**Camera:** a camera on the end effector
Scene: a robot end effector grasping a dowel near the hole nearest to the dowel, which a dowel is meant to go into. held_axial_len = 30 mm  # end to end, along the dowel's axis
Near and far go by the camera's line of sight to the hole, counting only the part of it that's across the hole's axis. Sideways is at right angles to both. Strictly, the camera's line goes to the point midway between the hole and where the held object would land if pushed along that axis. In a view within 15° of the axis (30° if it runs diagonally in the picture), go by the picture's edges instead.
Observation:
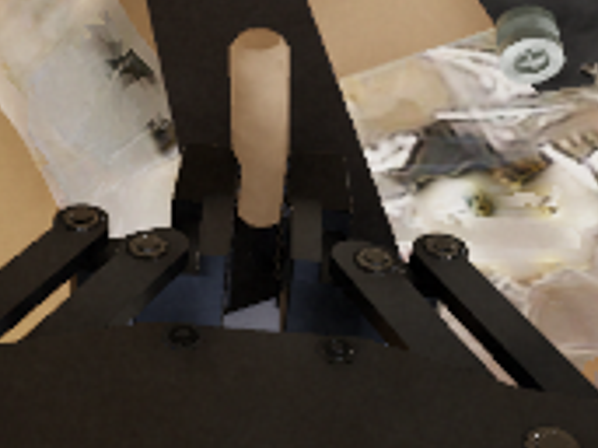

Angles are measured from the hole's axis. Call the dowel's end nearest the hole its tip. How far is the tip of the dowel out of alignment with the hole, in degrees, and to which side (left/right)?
19.2 degrees, left
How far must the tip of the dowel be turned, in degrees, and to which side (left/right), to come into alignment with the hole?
19.2 degrees, right
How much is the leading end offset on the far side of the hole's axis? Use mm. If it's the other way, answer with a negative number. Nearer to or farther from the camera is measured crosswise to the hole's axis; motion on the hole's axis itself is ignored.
+0.5
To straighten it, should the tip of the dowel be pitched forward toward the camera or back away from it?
The tip should be pitched back away from the camera.
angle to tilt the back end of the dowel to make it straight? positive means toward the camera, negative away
+10.3°
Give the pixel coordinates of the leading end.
[261, 214]
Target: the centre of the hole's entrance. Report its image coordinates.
[277, 249]
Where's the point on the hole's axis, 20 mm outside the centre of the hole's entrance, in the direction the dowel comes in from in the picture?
[240, 173]
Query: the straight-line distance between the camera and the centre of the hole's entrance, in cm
17.6 cm
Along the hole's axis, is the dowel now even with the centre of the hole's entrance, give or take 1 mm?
no
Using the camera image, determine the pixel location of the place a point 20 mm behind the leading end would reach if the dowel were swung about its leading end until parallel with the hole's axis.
[221, 132]
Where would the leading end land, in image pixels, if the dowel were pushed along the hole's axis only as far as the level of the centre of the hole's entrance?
[277, 246]
